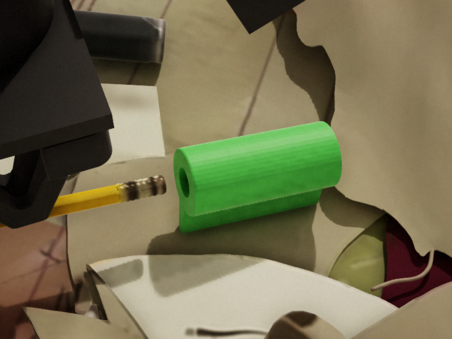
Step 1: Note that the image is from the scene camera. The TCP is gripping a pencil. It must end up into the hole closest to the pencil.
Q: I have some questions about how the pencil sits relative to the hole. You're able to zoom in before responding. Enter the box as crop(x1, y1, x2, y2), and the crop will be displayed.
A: crop(80, 120, 200, 240)
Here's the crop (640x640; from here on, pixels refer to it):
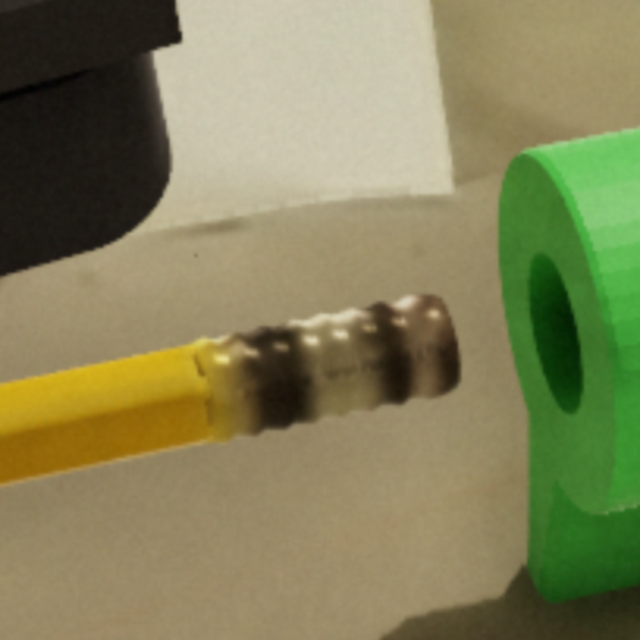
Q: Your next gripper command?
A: It's lined up and straight, so slide it straight in.
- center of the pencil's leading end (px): [445, 341]
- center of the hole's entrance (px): [555, 333]
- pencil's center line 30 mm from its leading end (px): [49, 425]
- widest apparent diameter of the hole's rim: 168 px
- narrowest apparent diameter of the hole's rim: 44 px
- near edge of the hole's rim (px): [577, 329]
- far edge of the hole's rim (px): [534, 337]
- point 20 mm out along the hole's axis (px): [297, 385]
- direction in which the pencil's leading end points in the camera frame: [0.93, -0.20, 0.31]
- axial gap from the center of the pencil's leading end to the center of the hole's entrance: 9 mm
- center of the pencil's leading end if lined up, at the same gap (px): [444, 355]
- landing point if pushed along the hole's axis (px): [556, 319]
